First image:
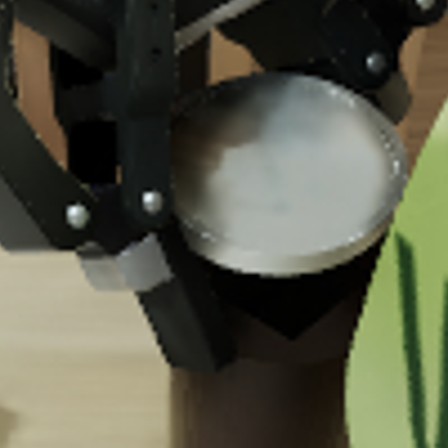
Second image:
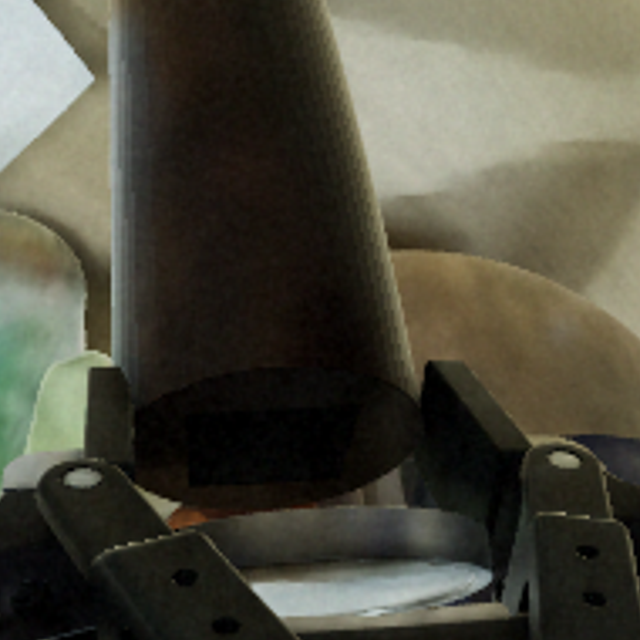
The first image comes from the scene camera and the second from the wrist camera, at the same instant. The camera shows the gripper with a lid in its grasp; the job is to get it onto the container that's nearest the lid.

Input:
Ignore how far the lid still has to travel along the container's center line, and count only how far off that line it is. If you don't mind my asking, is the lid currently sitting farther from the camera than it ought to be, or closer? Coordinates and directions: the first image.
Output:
farther
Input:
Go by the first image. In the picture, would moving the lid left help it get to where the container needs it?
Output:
No
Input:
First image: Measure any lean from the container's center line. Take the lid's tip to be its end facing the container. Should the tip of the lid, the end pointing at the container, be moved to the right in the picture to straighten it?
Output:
Yes
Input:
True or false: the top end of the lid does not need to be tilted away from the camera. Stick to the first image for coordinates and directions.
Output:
False
